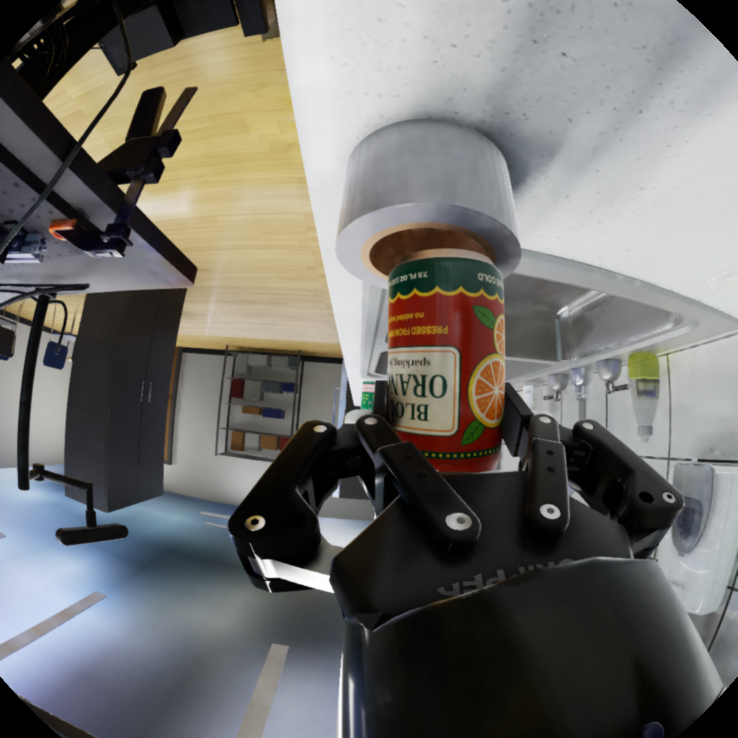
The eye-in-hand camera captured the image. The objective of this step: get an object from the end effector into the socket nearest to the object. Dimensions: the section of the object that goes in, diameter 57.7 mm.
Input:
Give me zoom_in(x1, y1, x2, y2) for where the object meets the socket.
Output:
zoom_in(230, 180, 630, 580)
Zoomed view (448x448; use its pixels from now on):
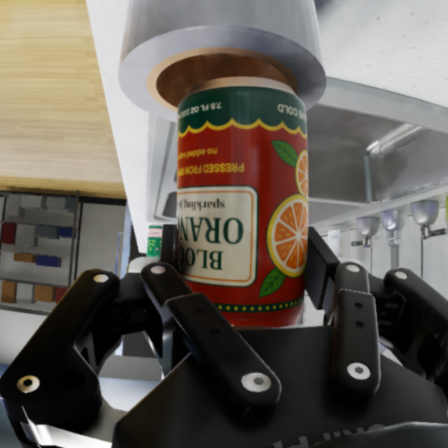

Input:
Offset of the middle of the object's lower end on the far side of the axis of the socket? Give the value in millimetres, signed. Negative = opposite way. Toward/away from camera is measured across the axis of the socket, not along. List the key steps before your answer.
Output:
Leading end at (241, 94), socket at (222, 89)
Gap along the axis ≈ 5.5 mm
Pushed straight in, it lands at (240, 83)
Its miss has a component of 6.5 px toward the camera
Scale that way ≈ 1.02 px/mm
Offset = 6.5 / 1.02 = 6.4 mm
=> -6.4

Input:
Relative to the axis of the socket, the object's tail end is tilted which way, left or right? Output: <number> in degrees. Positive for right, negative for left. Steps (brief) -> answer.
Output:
Leading end at (241, 94)
50 mm back along its center line: (242, 204)
If it were straight, that would be at (240, 202)
The difference has a component of 2.7 px right
At about 2.33 px/mm, that's 2.7 / 2.33 = 1.2 mm
Its tail end leans asin(1.2 / 50) = 1° that way, so its leading end points left
=> 1

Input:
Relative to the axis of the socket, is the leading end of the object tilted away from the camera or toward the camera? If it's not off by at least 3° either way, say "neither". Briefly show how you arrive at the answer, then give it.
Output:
If it were straight, the object would be seen about 62° from end-on
It's seen about 72° from end-on
Its tail end leans 72 - 62 = 10° away from the camera, so its leading end points toward the camera
=> toward

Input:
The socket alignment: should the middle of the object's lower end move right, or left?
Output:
left

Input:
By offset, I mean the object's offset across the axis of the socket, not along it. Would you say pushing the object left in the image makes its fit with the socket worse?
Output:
No

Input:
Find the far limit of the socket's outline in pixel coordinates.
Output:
(223, 116)

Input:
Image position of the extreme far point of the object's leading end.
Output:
(239, 108)

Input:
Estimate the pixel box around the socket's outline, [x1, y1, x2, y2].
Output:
[156, 53, 287, 116]

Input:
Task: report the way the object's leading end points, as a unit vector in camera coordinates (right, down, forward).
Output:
[0.02, -1.00, 0.00]

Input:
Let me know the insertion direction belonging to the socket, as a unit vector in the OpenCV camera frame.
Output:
[0.07, -0.98, 0.16]
